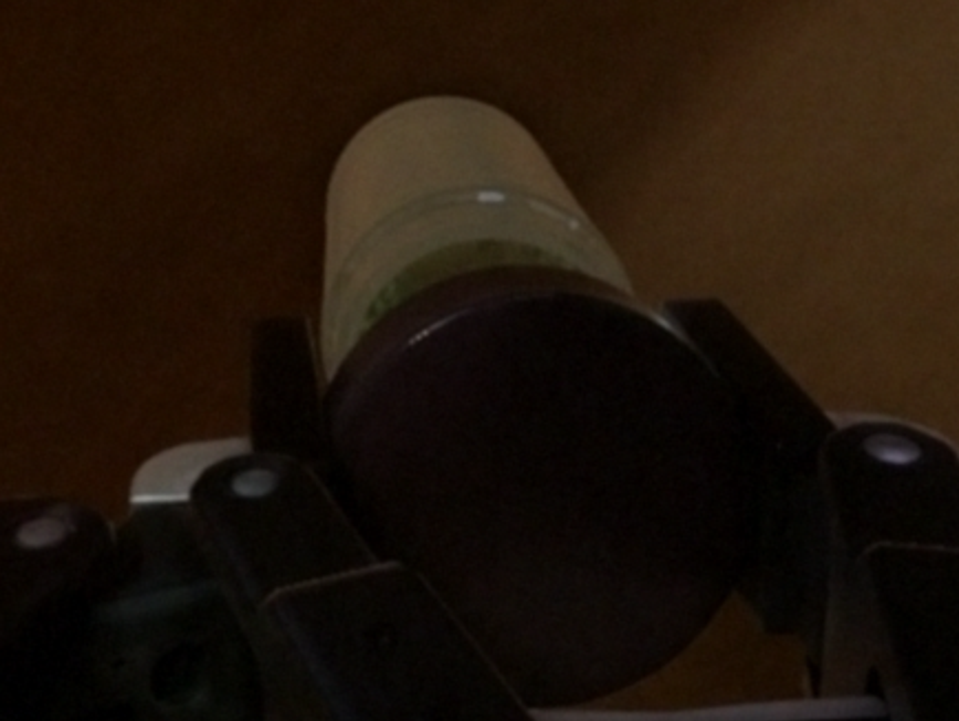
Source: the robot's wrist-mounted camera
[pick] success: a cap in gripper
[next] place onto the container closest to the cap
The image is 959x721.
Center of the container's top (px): [488, 373]
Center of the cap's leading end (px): [514, 462]
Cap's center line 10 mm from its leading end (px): [534, 500]
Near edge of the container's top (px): [448, 226]
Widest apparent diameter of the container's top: 317 px
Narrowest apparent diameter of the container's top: 292 px
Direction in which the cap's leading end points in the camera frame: [-0.02, -0.15, 0.99]
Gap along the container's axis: 22 mm
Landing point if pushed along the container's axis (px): [493, 387]

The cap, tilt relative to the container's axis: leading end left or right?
Left

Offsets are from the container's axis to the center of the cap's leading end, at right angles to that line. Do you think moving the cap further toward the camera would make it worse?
No

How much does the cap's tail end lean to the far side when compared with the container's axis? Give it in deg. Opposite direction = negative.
-1
